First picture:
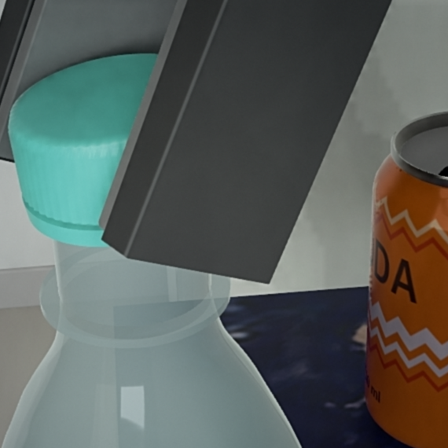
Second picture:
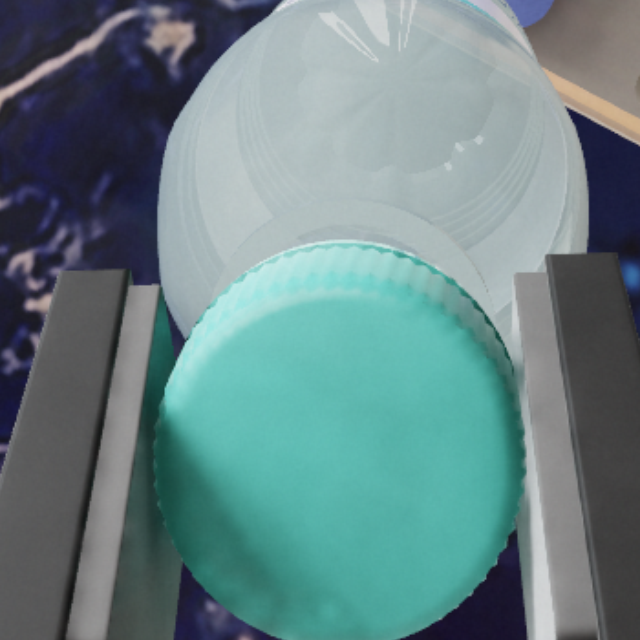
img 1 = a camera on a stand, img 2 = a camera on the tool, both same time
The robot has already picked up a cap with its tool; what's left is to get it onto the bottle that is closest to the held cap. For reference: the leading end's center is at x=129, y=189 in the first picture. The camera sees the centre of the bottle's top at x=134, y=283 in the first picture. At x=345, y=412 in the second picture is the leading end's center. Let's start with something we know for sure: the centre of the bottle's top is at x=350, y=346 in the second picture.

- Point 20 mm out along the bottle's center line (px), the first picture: x=126, y=176
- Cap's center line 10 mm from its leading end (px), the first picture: x=117, y=134
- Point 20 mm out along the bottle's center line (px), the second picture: x=337, y=417
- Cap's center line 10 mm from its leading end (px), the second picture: x=341, y=443
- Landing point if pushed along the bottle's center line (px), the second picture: x=355, y=351
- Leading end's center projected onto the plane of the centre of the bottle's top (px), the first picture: x=136, y=281
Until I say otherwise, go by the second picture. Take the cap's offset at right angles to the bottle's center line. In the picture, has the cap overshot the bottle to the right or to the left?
It has overshot to the right.
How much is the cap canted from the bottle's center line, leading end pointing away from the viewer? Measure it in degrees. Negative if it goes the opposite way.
6
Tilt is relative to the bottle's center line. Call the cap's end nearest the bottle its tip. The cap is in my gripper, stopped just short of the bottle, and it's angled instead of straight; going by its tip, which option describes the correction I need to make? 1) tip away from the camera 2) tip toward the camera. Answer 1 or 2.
2
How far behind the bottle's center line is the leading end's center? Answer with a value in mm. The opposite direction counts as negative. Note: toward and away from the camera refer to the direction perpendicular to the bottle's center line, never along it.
0.5
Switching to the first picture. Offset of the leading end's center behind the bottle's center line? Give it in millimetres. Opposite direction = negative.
0.8
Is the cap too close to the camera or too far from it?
Too far
